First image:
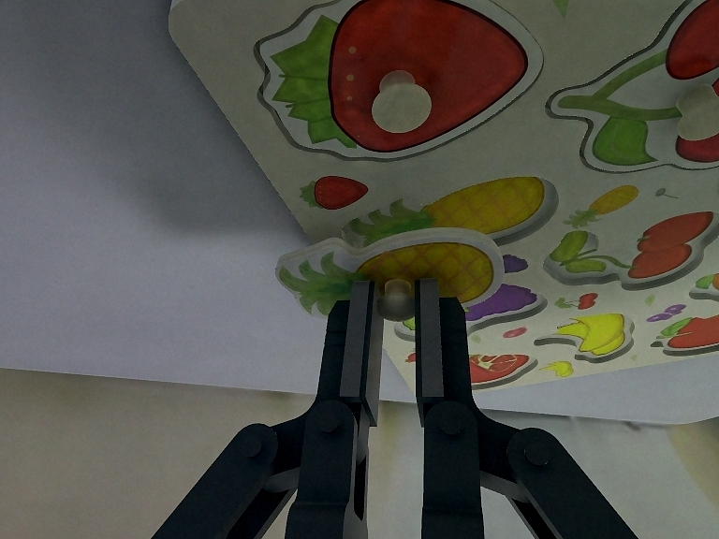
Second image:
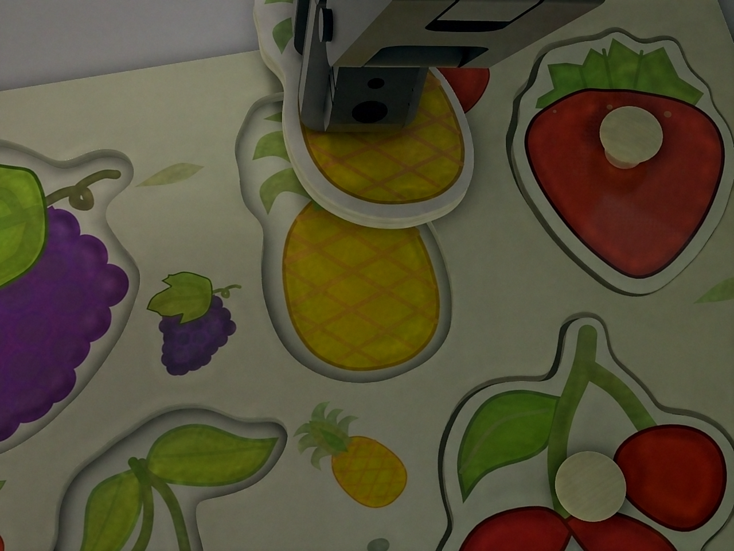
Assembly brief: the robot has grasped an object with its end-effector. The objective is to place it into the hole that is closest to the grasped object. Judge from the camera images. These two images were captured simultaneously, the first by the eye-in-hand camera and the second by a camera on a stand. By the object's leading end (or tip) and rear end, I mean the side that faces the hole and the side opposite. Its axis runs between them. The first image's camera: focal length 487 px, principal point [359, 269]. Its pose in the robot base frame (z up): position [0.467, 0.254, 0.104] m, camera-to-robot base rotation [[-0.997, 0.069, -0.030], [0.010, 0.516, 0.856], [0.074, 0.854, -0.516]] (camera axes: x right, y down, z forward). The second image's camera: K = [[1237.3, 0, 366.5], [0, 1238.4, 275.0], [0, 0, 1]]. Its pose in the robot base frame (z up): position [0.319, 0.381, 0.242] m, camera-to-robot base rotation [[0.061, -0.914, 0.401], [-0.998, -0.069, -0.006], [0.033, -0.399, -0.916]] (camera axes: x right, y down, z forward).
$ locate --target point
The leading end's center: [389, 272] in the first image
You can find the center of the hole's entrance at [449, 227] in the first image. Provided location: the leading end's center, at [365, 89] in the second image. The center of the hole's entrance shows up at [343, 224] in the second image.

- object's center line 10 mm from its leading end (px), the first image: [388, 299]
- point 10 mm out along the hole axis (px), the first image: [455, 252]
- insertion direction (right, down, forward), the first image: [-0.07, -0.85, 0.52]
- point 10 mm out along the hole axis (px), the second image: [343, 202]
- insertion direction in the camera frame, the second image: [-0.03, 0.40, 0.92]
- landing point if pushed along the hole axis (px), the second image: [363, 133]
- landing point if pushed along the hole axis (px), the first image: [383, 226]
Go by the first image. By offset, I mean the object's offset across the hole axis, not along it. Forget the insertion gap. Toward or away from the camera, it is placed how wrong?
Too much toward the camera
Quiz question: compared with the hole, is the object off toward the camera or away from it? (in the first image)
Toward it
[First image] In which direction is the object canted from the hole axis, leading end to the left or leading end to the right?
right
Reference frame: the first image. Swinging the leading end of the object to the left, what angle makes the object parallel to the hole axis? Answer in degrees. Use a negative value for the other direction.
+7.0
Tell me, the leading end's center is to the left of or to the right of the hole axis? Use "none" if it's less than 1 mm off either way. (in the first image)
left
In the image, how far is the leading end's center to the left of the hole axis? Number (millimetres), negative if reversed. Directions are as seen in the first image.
+21.2
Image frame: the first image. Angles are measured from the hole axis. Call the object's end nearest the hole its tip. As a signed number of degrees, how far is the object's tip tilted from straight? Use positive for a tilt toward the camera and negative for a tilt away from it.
-8.3°
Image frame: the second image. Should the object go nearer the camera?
Yes
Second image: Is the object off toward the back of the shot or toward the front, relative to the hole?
Toward the back
